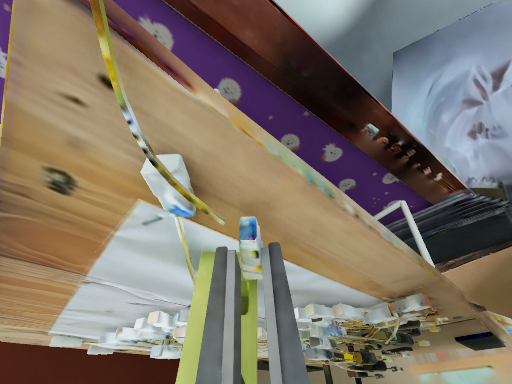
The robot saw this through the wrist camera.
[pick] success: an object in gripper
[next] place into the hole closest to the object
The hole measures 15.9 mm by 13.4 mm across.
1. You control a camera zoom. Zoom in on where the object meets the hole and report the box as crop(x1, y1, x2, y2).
crop(170, 170, 330, 330)
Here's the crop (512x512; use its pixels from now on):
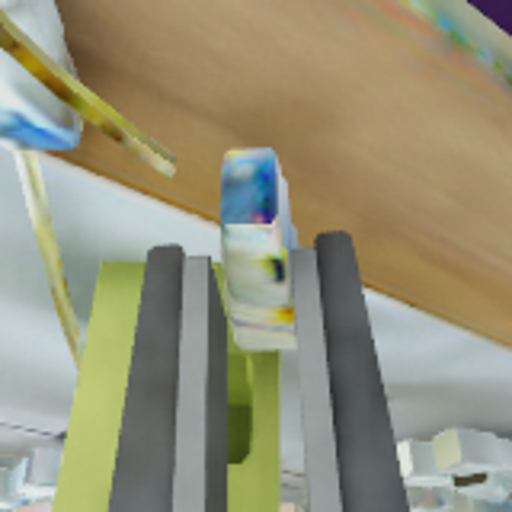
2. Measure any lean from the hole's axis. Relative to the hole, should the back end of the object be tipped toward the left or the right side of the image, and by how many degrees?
Toward the right side, 3 degrees
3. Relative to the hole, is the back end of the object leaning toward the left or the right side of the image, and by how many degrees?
Toward the left side, 3 degrees
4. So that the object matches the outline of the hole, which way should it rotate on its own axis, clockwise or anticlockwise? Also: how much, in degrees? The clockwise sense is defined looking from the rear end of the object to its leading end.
1° clockwise
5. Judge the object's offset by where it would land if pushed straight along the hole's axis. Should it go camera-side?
Yes.
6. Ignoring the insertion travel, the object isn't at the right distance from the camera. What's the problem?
It's too far from the camera.
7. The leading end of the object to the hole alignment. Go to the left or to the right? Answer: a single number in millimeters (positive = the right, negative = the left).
-10
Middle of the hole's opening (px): (208, 405)
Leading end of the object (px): (269, 310)
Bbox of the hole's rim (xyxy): [157, 353, 254, 463]
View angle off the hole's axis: 20°
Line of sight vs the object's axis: 25°
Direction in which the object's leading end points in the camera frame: [0.07, 0.68, 0.73]
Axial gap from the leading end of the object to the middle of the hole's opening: 19 mm
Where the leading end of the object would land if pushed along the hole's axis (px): (271, 366)
